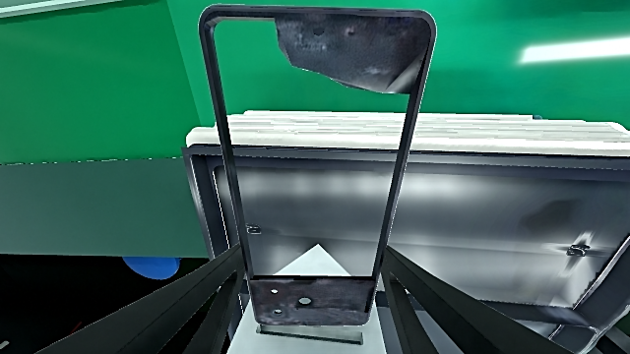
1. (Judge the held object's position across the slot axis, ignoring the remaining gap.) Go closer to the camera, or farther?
Farther.

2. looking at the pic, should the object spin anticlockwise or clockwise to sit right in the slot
clockwise

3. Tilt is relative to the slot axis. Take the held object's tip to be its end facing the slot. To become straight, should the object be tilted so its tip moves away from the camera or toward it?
It should be tilted so its tip moves toward the camera.

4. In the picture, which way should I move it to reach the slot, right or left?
left
